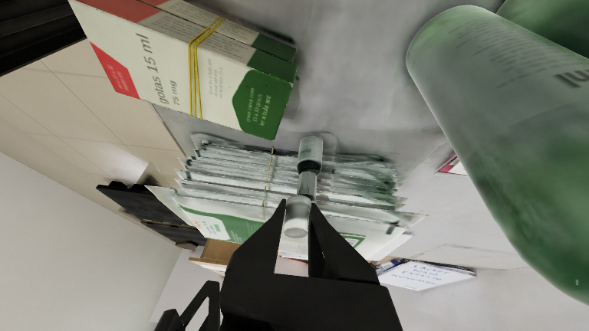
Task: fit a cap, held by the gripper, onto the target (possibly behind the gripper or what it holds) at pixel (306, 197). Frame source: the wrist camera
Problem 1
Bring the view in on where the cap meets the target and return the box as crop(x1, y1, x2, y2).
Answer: crop(250, 160, 350, 260)
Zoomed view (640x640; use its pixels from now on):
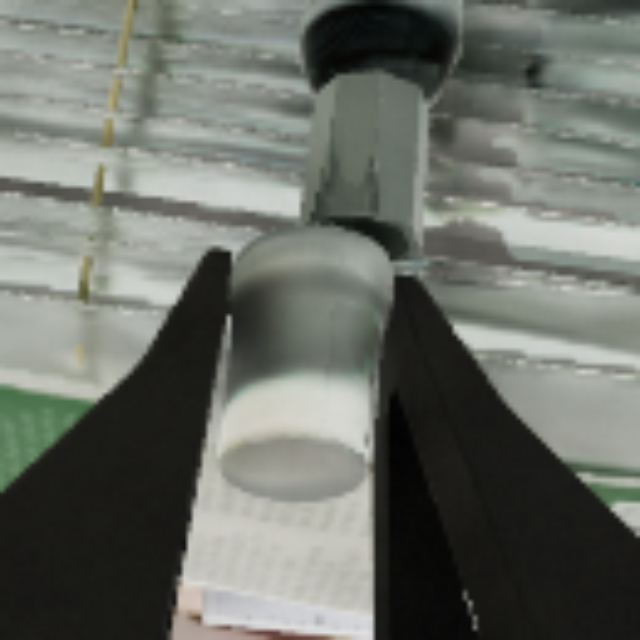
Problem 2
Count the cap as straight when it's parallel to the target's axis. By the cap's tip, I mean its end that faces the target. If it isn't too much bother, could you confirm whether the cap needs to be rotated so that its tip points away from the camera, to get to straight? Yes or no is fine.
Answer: No
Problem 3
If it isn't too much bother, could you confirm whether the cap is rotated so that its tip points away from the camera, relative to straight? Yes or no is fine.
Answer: Yes
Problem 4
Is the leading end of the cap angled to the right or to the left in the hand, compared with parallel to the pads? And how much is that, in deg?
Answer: 2° right
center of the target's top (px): (359, 241)
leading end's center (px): (312, 268)
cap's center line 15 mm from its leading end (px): (303, 363)
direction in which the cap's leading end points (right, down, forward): [0.09, -0.66, 0.74]
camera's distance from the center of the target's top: 16.4 cm
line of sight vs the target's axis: 62°
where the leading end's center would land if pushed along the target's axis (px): (315, 237)
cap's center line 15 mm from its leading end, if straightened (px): (300, 373)
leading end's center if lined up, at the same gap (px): (356, 272)
